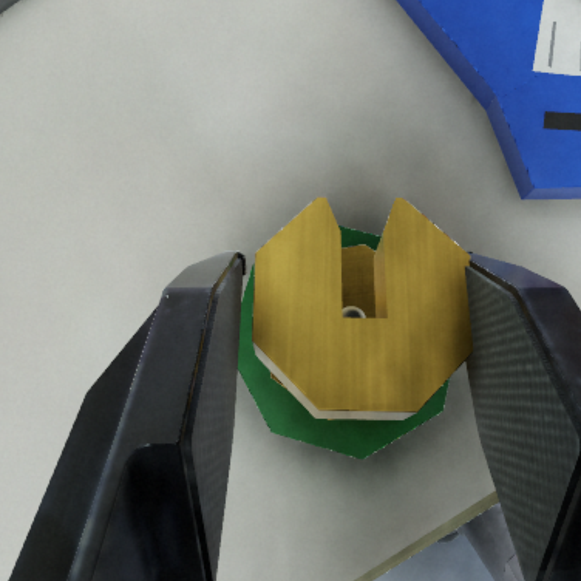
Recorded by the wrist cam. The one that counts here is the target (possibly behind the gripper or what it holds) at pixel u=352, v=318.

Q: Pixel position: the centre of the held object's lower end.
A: (356, 316)
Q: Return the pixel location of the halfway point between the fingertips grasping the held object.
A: (358, 253)
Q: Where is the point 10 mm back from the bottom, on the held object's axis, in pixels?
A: (362, 301)
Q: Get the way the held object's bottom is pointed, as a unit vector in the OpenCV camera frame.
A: [0.02, 0.38, 0.92]
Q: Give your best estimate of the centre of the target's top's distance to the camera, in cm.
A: 11.4 cm
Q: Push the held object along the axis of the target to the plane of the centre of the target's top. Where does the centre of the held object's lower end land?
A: (354, 318)
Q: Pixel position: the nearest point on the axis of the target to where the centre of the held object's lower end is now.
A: (353, 316)
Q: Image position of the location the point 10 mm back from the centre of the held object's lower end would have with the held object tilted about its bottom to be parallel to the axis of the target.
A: (360, 308)
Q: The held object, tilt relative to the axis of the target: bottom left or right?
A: left
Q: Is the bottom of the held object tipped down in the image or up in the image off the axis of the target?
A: down
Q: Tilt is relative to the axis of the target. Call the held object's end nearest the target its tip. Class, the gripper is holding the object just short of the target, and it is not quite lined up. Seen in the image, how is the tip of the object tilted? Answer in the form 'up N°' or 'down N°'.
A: down 7°
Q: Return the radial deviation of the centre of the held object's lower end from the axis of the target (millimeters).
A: 0.4 mm
